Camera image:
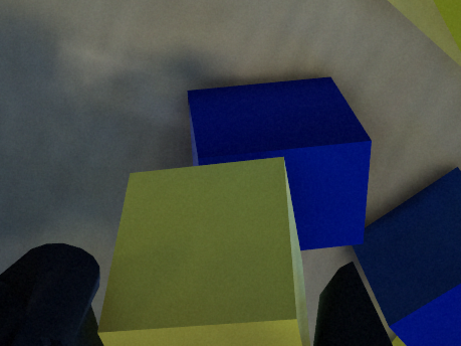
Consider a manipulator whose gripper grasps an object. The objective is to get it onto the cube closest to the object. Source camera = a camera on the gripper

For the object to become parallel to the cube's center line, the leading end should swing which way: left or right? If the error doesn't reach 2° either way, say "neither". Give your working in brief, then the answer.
Leading end at x=220, y=219
20 mm back along its center line: x=215, y=312
If it were straight, that would be at x=235, y=299
The difference has a component of 23.4 px left
At about 6.21 px/mm, that's 23.4 / 6.21 = 3.8 mm
Its tail end leans asin(3.8 / 20) = 11° that way, so its leading end points right
Final answer: left
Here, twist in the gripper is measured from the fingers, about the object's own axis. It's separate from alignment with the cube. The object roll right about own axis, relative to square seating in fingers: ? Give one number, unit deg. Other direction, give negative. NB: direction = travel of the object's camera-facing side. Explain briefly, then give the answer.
Across its leading end, its midline runs from x=150, y=226 to x=293, y=212
Square in the fingers, that would run from x=148, y=221 to x=294, y=217
So it's rolled about 6° left
Final answer: -6
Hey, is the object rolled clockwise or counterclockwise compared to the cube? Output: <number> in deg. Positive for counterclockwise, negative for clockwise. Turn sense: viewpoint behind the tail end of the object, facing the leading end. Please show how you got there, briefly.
Across its leading end, its midline runs from x=150, y=226 to x=293, y=212
Matched to the cube, that would run from x=148, y=219 to x=294, y=220
So it's rolled about 9° counterclockwise
Final answer: 9
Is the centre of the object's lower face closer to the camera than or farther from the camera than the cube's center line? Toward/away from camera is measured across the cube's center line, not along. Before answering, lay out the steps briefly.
Leading end at x=220, y=219, cube at x=285, y=203
Gap along the axis ≈ 12.0 mm
Pushed straight on, it lands at x=213, y=182
Its miss has a component of 38.4 px closer to the camera
Scale that way ≈ 3.86 px/mm
Offset = 38.4 / 3.86 = 9.9 mm
Final answer: closer
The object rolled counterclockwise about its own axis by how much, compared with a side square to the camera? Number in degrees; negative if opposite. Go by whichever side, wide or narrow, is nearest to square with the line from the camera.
13
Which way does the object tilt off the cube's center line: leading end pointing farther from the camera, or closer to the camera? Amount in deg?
7° closer
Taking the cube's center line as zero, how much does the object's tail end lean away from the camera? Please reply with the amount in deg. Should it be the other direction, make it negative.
7
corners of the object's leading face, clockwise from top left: x=129, y=173, x=283, y=155, x=302, y=262, x=168, y=273
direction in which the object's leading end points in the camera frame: [0.06, -0.61, 0.79]
